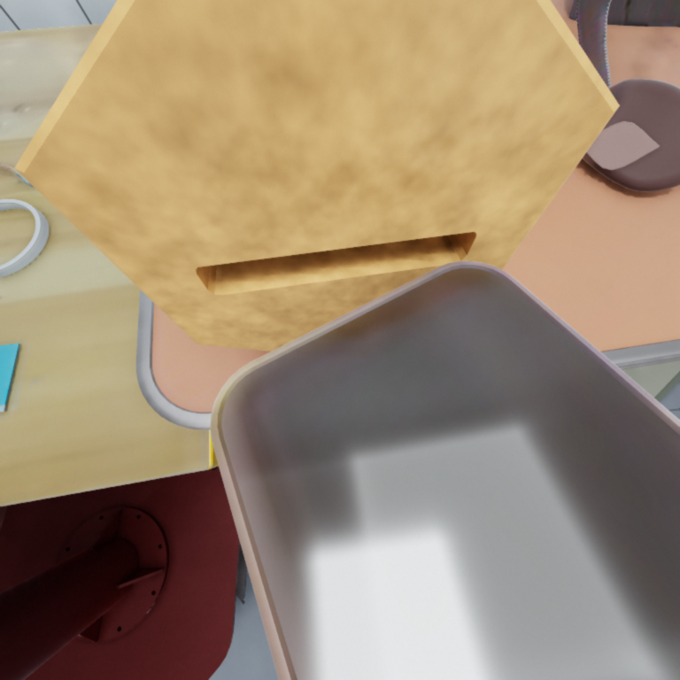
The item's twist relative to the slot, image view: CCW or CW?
CCW
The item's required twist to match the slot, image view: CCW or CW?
CW
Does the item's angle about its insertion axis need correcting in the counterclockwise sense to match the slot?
No.
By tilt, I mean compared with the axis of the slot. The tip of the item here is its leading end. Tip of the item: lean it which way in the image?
Right
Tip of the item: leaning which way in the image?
Left
